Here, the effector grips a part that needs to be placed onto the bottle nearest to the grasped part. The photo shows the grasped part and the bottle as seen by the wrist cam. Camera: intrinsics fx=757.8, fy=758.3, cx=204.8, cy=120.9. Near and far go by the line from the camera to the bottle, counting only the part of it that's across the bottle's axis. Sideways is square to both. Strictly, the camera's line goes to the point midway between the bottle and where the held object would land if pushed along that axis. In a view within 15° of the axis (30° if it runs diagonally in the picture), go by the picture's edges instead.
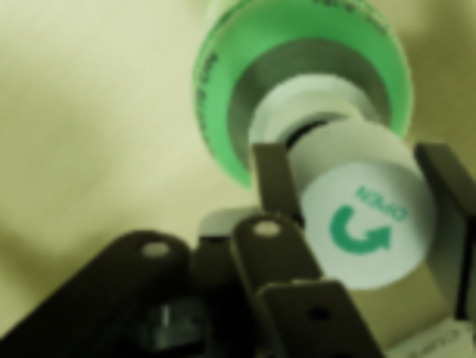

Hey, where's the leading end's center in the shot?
(346, 183)
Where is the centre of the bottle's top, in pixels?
(325, 165)
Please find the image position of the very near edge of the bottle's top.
(305, 115)
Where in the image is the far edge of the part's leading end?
(367, 239)
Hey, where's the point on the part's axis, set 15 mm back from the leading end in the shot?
(359, 214)
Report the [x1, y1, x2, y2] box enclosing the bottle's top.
[269, 111, 381, 217]
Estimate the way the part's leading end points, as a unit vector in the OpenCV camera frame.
[0.01, -0.35, 0.94]
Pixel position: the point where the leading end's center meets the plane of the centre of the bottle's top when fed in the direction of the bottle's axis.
(345, 181)
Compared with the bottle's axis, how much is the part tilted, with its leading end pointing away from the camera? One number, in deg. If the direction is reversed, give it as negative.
-4
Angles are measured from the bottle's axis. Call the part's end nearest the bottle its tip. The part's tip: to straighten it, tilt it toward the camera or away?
Away, by 4°.
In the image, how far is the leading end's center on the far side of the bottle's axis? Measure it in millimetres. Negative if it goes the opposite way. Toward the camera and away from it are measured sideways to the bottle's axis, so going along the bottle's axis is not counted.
5.2
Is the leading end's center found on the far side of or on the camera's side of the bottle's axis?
Far side
